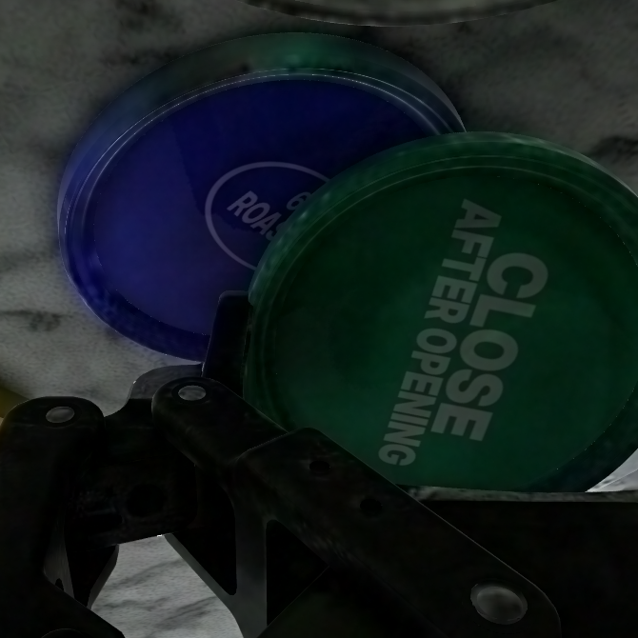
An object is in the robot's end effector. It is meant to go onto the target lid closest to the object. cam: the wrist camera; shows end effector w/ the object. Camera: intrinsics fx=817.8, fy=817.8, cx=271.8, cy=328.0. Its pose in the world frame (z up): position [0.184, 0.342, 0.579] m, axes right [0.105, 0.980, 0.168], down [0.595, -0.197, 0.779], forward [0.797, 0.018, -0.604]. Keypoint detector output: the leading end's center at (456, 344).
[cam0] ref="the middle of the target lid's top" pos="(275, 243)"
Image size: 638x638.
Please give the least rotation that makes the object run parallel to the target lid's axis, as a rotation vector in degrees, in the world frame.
[-8, 25, 0]

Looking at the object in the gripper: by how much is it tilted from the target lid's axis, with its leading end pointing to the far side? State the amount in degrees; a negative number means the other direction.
26

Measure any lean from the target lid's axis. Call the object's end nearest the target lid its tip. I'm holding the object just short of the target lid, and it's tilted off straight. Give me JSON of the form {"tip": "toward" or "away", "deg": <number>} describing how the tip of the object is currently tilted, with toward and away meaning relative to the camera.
{"tip": "away", "deg": 26}

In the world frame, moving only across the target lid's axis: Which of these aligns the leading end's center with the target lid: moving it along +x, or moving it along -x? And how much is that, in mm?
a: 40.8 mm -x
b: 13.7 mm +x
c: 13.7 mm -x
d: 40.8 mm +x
c

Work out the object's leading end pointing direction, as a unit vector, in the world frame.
[0.41, 0.14, -0.90]

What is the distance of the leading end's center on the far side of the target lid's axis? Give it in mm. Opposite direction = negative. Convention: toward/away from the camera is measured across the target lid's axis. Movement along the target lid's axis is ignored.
19.0

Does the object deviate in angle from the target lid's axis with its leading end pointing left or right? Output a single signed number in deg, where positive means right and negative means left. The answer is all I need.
4

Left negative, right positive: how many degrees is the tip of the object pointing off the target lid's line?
4°

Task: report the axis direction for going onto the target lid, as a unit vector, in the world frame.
[0.00, 0.00, -1.00]
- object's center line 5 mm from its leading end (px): (460, 357)
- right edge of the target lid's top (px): (480, 176)
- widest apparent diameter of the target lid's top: 424 px
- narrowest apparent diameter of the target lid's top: 292 px
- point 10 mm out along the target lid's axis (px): (284, 279)
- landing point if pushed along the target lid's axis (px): (422, 257)
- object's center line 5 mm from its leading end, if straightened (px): (463, 364)
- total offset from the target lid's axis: 34.4 mm
